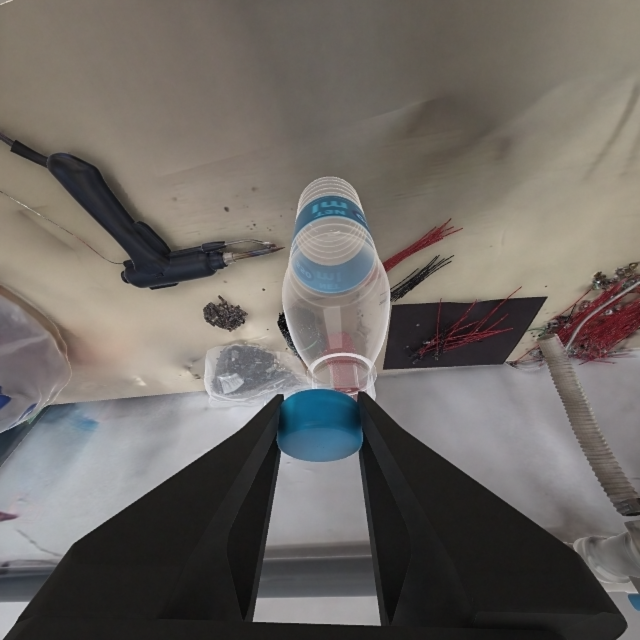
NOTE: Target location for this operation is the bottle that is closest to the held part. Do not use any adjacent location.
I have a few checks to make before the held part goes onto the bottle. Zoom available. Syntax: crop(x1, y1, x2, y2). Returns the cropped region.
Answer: crop(230, 300, 400, 470)
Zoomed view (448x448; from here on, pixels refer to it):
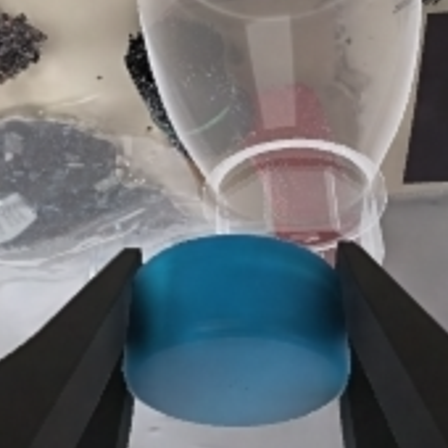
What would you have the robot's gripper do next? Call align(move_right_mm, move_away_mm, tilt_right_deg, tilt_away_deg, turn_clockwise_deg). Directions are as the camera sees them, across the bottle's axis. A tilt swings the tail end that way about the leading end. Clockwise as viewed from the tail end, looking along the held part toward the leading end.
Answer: align(9.8, -2.2, 0, 2, 0)
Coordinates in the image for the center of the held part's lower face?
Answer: [236, 292]
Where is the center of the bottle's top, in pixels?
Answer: [298, 271]
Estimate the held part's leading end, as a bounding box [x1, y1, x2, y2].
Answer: [132, 232, 341, 342]
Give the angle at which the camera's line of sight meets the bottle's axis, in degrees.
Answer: 60.7°
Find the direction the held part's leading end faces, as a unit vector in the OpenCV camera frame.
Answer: [0.00, -0.66, 0.75]
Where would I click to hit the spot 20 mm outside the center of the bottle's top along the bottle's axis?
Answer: [309, 407]
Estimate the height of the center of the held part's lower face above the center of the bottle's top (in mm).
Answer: 2.1 mm
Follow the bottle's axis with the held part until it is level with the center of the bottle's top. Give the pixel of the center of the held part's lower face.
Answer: [236, 280]
